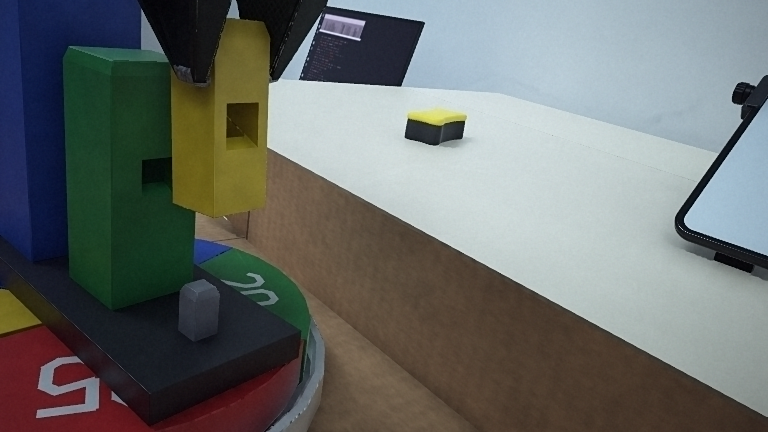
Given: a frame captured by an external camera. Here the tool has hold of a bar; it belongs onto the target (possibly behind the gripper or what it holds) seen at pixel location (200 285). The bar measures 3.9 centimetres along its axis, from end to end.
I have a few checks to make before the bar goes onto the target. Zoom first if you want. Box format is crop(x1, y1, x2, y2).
crop(60, 30, 330, 300)
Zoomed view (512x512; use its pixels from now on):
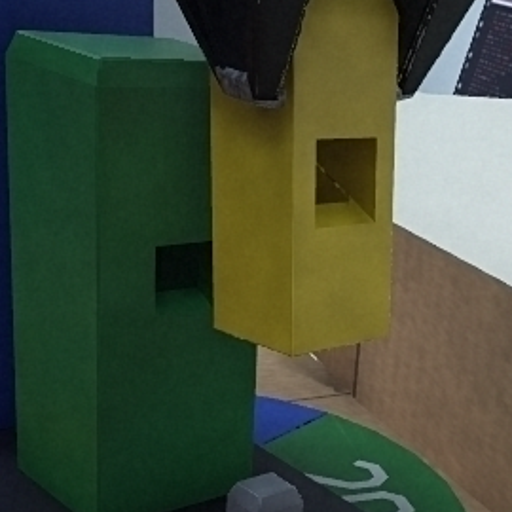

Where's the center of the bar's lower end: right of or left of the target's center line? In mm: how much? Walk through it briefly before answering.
Leading end at (302,333), target at (265,483)
Gap along the axis ≈ 19.3 mm
Pushed straight on, it lands at (294,484)
Its miss has a component of 28.3 px right
Scale that way ≈ 8.72 px/mm
Offset = 28.3 / 8.72 = 3.2 mm
Answer: 3.2 mm right

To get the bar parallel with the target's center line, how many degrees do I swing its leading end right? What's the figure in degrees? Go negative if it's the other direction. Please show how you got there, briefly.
Leading end at (302,333)
30 mm back along its center line: (304,63)
If it were straight, that would be at (318,65)
The difference has a component of 13.5 px left
At about 9.8 px/mm, that's 13.5 / 9.8 = 1.4 mm
Its top leans asin(1.4 / 30) = 3° that way, so its leading end points right
Answer: -3

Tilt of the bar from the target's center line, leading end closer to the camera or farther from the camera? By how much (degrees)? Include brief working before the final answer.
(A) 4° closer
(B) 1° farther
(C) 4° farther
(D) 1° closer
If it were straight, the bar would be seen about 70° from end-on
It's seen about 74° from end-on
Its top leans 74 - 70 = 4° farther from the camera, so its leading end points closer to the camera
Answer: A

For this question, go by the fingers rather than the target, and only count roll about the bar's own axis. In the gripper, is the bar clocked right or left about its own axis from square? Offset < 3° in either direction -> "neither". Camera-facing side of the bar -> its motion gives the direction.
neither

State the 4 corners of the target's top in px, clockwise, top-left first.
(230,480), (272,468), (301,486), (258,499)

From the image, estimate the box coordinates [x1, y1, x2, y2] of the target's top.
[230, 468, 301, 499]

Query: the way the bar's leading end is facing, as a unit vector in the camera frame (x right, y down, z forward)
[-0.08, 0.96, 0.28]

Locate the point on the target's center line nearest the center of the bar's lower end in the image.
(273,331)
